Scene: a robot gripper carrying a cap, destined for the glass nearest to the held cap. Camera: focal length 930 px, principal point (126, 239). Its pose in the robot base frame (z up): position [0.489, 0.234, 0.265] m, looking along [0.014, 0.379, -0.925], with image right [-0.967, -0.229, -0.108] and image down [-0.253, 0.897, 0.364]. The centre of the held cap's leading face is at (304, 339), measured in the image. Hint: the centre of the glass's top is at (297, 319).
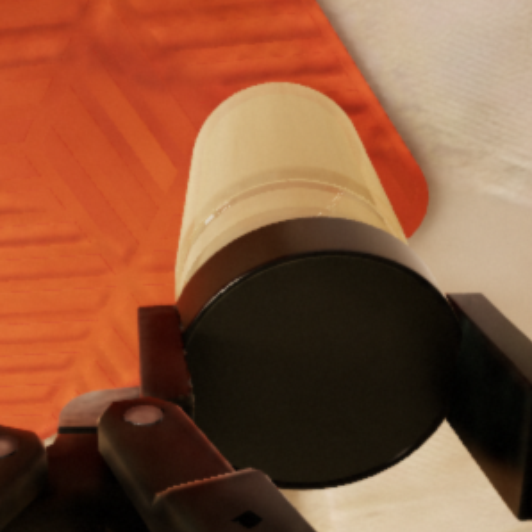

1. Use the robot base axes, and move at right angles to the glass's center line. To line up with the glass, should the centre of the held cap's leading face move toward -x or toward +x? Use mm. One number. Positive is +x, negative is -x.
0.9
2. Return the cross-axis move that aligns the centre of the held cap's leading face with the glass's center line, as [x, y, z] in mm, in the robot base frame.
[0.9, 0.0, 0.0]
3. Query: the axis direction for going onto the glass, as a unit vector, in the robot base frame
[0.00, 0.00, -1.00]
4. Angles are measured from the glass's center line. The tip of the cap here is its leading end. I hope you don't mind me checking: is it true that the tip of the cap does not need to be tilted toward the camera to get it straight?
Yes
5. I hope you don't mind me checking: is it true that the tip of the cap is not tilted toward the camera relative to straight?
No
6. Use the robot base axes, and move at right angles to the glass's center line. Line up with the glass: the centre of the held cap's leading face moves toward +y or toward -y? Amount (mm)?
0.0 mm
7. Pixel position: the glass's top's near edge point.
(281, 206)
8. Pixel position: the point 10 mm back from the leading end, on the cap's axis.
(316, 372)
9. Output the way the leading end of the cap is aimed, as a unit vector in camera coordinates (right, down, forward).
[-0.02, -0.46, 0.89]
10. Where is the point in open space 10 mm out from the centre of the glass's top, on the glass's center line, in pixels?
(300, 344)
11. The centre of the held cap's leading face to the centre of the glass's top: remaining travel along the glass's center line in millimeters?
7.6 mm
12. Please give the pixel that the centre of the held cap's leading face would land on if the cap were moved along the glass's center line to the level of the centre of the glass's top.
(302, 320)
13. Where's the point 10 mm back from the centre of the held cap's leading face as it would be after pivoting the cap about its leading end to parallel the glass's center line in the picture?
(308, 367)
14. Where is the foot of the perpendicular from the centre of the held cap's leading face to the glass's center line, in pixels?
(299, 338)
